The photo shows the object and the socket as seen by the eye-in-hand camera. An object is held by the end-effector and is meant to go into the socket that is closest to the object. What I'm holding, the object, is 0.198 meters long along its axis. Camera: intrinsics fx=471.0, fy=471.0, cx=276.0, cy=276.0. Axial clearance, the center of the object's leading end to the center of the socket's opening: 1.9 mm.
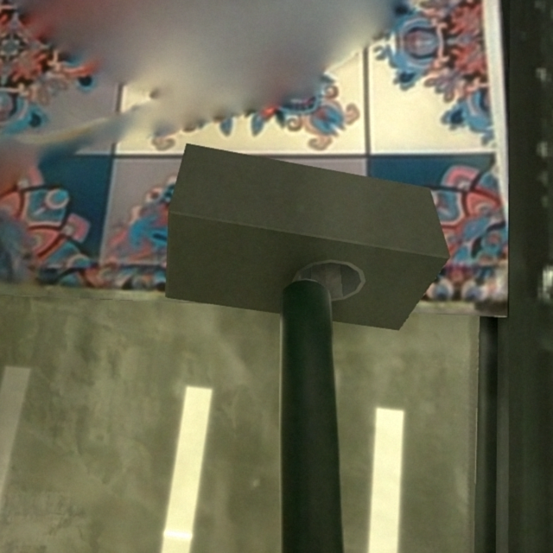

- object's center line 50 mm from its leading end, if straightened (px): (309, 474)
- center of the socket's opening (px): (328, 281)
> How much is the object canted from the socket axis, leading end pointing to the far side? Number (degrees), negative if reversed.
8
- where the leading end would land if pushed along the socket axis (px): (305, 282)
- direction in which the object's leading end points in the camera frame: [0.03, -0.65, 0.76]
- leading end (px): (305, 288)
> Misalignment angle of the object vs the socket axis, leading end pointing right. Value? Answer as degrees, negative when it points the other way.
0
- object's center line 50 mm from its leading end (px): (309, 459)
